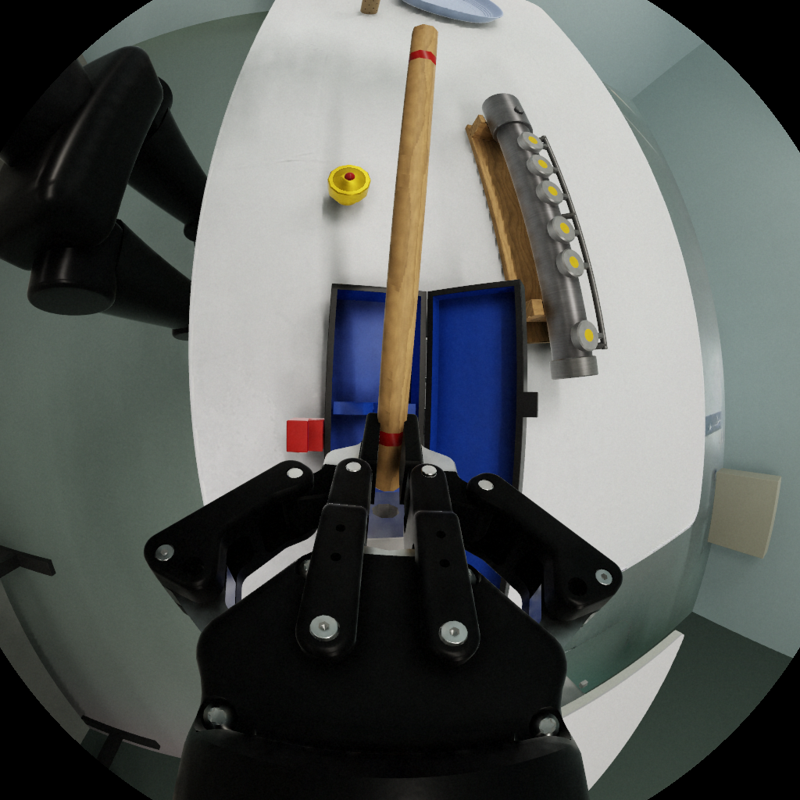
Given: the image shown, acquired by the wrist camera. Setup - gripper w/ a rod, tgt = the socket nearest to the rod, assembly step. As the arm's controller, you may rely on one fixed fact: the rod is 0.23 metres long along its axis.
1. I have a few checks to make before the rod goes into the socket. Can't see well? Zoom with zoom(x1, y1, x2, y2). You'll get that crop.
zoom(290, 380, 470, 560)
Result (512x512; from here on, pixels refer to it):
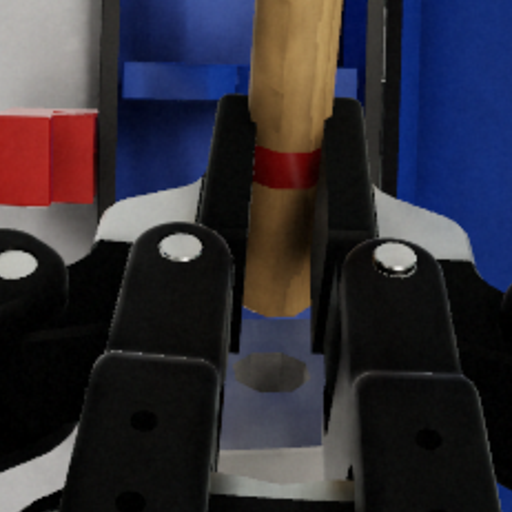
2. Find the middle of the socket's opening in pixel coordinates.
(271, 371)
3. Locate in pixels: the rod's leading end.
(275, 300)
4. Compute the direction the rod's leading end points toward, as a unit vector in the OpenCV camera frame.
[-0.08, 0.96, 0.28]
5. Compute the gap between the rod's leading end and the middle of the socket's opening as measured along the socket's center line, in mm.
17
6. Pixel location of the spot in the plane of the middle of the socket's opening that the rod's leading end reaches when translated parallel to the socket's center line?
(270, 384)
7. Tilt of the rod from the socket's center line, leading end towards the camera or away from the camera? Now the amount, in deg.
3.5 deg away
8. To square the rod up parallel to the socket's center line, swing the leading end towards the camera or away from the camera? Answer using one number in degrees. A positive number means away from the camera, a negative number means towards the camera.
-3.5
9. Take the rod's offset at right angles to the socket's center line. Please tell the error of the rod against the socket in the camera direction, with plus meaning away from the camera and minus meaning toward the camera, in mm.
-4 mm
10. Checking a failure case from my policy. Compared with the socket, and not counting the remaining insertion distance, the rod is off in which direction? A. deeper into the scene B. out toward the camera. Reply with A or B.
B
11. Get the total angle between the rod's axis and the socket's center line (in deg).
3.6
